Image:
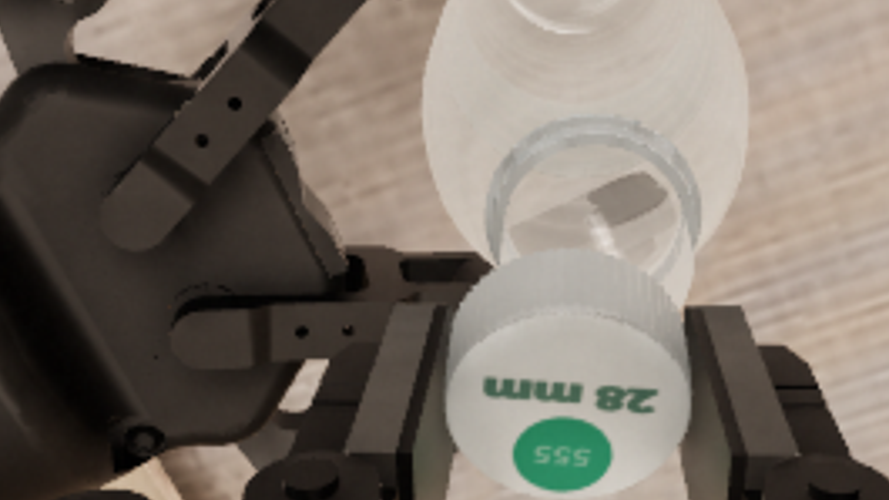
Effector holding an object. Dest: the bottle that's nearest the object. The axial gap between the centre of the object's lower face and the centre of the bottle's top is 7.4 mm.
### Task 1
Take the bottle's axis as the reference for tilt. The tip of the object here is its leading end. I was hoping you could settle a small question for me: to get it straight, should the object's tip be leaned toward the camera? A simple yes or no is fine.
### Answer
No

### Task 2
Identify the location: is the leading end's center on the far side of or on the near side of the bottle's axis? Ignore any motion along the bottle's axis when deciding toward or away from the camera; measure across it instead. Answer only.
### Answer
far side

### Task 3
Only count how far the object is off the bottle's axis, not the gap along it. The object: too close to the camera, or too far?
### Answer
Too far

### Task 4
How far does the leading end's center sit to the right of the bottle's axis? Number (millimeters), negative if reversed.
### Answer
-4.4

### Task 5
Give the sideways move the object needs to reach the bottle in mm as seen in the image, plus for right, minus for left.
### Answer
+4.4 mm
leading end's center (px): (567, 346)
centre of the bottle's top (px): (596, 268)
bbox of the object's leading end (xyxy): [449, 246, 685, 436]
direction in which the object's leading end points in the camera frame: [0.00, -0.53, 0.85]
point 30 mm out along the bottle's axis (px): (606, 389)
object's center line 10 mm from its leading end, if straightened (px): (567, 387)
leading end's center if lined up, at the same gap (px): (598, 294)
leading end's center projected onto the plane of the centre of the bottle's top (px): (566, 319)
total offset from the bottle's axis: 8.7 mm
